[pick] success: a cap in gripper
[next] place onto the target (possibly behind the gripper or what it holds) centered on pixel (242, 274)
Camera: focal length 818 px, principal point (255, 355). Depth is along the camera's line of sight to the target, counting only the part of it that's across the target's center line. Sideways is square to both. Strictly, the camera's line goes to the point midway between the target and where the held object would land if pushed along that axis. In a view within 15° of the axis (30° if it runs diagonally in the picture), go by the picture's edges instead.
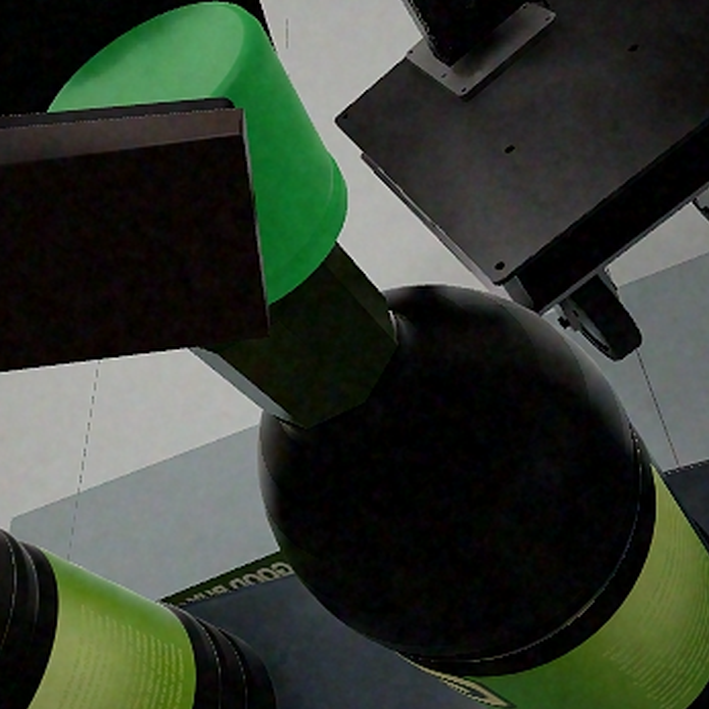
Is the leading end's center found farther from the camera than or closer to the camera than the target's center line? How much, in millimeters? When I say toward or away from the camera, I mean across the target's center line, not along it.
1.0 mm farther
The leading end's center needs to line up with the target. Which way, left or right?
left
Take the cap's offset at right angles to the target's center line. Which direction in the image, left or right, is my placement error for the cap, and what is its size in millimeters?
Right, 3.7 mm
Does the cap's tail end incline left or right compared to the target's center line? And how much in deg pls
8.9° right
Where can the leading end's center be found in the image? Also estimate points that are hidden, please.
(240, 233)
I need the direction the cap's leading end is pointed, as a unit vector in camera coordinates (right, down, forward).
[0.42, 0.57, 0.70]
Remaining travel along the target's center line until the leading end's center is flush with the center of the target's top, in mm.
4.1 mm
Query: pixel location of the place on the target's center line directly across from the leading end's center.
(223, 256)
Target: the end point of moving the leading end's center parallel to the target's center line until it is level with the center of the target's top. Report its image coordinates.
(258, 251)
